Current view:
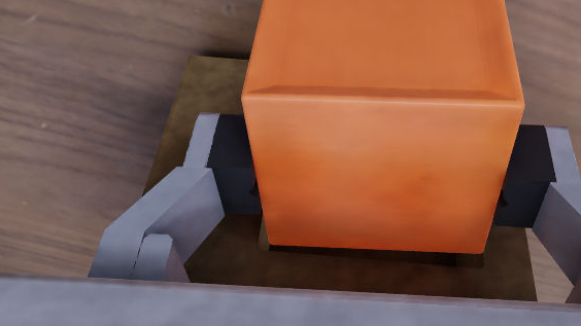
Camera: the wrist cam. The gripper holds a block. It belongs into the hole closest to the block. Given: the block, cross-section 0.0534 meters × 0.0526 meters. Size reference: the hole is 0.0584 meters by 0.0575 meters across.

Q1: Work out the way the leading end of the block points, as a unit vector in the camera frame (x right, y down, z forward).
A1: [0.03, 0.69, 0.73]

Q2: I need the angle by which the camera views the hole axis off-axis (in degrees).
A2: 38°

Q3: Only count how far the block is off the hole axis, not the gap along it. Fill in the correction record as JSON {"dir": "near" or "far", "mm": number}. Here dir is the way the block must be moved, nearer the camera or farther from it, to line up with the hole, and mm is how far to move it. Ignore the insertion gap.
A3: {"dir": "far", "mm": 3}

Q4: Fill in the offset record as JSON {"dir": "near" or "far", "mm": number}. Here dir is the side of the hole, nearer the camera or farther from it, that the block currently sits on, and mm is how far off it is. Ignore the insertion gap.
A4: {"dir": "near", "mm": 3}

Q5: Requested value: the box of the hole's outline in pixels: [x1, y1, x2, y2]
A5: [256, 90, 484, 269]

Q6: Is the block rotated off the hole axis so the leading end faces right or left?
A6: right

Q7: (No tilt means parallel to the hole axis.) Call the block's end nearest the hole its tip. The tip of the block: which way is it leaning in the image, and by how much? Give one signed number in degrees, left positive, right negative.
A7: -5°

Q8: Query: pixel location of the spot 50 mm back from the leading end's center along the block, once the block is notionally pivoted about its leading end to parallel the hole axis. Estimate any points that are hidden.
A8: (400, 28)

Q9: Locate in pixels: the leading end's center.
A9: (376, 167)

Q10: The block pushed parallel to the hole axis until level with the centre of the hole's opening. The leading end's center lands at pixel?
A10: (374, 178)

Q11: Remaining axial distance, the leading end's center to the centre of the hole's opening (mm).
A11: 5 mm

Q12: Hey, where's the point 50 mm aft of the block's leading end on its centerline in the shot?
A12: (382, 27)

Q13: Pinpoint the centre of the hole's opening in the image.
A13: (373, 169)

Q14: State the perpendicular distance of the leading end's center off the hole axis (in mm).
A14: 3 mm

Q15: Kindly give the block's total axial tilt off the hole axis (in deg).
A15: 5°
